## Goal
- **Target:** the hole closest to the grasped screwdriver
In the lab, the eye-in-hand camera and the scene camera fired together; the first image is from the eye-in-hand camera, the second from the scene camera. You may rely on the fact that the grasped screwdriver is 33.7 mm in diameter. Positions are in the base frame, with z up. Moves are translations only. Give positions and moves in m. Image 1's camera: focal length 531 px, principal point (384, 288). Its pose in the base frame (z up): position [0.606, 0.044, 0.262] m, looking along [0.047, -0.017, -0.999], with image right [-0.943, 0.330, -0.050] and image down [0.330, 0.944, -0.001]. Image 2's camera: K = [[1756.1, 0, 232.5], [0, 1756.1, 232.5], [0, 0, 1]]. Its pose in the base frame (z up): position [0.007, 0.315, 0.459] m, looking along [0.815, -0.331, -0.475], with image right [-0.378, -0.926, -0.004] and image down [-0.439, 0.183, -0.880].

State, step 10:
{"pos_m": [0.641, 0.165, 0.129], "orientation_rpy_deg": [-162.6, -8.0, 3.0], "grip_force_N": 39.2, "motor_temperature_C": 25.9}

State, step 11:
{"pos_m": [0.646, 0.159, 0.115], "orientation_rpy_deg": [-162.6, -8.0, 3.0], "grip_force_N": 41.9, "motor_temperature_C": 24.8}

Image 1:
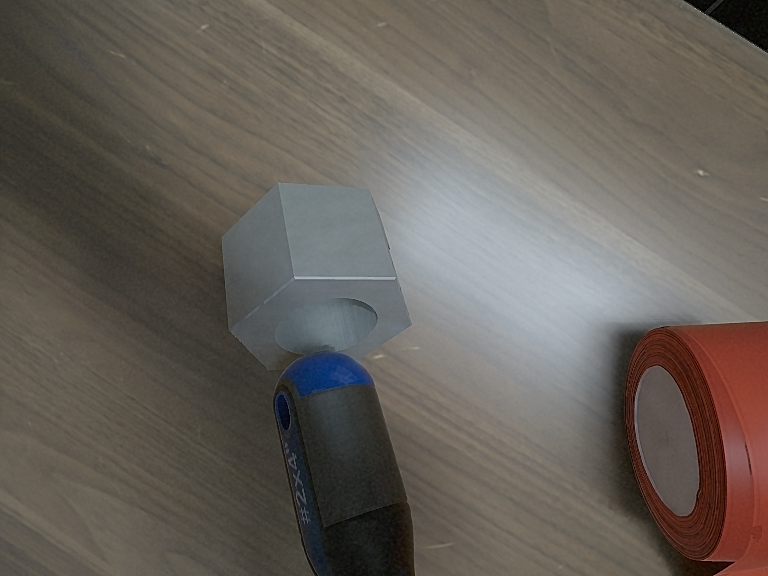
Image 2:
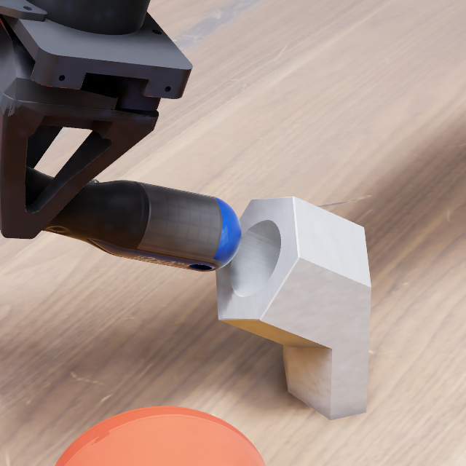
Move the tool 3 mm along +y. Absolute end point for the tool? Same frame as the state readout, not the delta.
[0.646, 0.162, 0.115]

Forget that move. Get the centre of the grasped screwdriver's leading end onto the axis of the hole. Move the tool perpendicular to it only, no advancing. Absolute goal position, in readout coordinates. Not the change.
[0.641, 0.161, 0.113]

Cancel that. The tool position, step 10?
[0.641, 0.165, 0.129]

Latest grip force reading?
41.9 N
